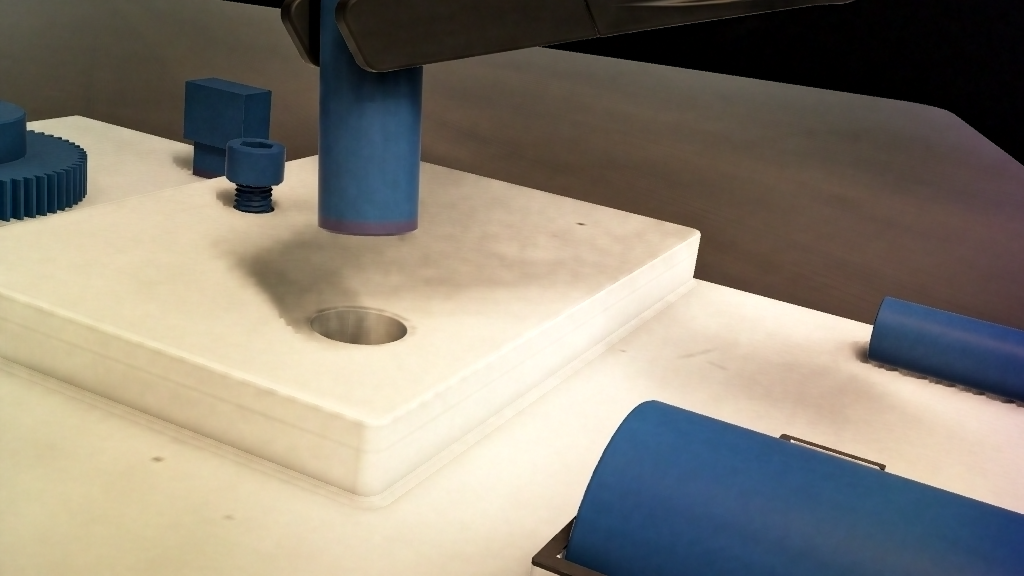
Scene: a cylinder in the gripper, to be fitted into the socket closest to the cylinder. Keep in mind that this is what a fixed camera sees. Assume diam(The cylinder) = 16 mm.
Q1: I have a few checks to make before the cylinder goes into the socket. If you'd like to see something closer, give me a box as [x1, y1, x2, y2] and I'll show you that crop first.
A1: [20, 0, 530, 510]
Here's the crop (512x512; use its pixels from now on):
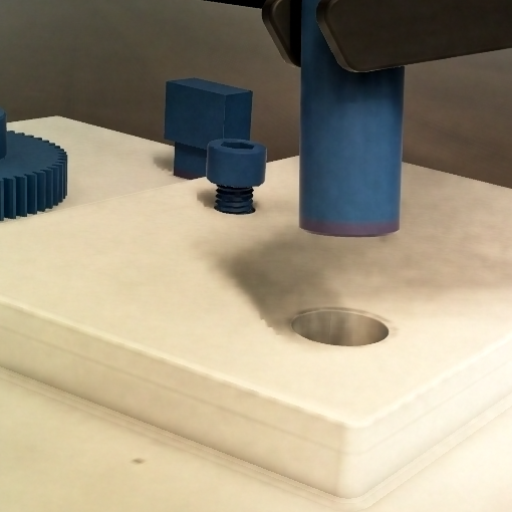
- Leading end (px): [349, 230]

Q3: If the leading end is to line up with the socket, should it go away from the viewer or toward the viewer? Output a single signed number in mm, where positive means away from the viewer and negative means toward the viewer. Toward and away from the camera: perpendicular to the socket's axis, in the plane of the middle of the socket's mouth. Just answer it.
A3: 12

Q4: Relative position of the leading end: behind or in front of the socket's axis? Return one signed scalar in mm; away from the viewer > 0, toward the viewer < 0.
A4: -12
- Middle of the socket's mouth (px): [340, 327]
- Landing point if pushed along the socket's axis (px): [338, 353]
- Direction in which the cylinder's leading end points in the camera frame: [-0.05, 0.98, 0.19]
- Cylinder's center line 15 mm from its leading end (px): [351, 135]
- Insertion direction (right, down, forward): [-0.13, 0.94, 0.32]
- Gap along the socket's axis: 21 mm
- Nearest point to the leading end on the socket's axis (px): [351, 209]

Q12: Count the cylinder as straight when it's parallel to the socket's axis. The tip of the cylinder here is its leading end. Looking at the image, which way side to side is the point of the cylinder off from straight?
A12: Right

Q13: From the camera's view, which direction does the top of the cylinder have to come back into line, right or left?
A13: Right

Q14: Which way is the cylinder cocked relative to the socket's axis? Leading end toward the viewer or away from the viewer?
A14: Toward

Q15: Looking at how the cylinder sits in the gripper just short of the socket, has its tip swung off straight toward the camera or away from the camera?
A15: Its tip has swung 8° toward the camera.
